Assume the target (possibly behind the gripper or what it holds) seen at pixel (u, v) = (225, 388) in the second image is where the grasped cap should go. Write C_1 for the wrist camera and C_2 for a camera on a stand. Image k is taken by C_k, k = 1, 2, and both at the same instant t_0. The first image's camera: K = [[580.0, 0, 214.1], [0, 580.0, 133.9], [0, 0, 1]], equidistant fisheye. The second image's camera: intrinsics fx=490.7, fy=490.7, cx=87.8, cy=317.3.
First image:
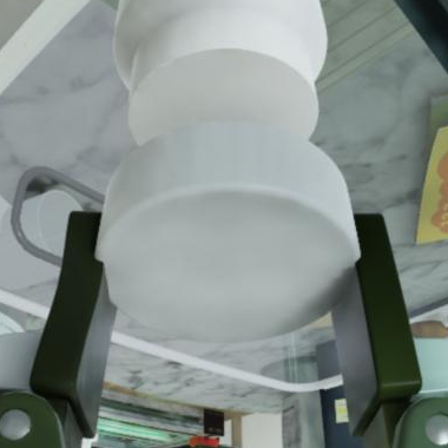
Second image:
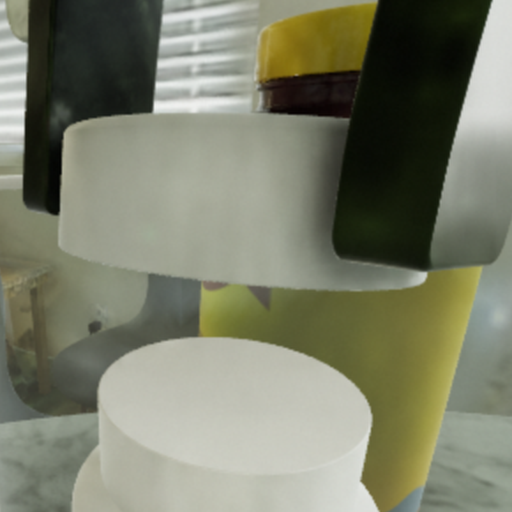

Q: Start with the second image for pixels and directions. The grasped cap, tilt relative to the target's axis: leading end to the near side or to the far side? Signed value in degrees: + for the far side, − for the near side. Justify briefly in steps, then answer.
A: Leading end at (225, 256)
10 mm back along its center line: (235, 182)
If it were straight, that would be at (230, 183)
The difference has a component of 1.3 px to the far side
At about 0.93 px/mm, that's 1.3 / 0.93 = 1.4 mm
Its rear end leans asin(1.4 / 10) = 8° that way, so its leading end points to the near side
Final answer: -8
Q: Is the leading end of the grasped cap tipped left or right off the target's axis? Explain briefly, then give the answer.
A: Leading end at (225, 256)
10 mm back along its center line: (235, 182)
If it were straight, that would be at (230, 183)
The difference has a component of 5.5 px right
At about 7.76 px/mm, that's 5.5 / 7.76 = 0.7 mm
Its rear end leans asin(0.7 / 10) = 4° that way, so its leading end points left
Final answer: left
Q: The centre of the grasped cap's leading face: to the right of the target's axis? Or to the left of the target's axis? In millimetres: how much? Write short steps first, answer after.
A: Leading end at (225, 256), target at (225, 388)
Gap along the axis ≈ 22.2 mm
Pushed straight on, it lands at (217, 393)
Its miss has a component of 7.7 px left
Scale that way ≈ 6.55 px/mm
Offset = 7.7 / 6.55 = 1.2 mm
Final answer: left, 1.2 mm
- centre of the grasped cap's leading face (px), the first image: (226, 214)
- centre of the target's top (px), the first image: (223, 121)
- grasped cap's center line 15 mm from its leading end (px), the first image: (227, 278)
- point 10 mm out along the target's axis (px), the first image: (224, 158)
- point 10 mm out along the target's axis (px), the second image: (229, 331)
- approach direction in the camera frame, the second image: [0.04, 0.93, 0.37]
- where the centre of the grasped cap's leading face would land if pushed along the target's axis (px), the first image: (223, 128)
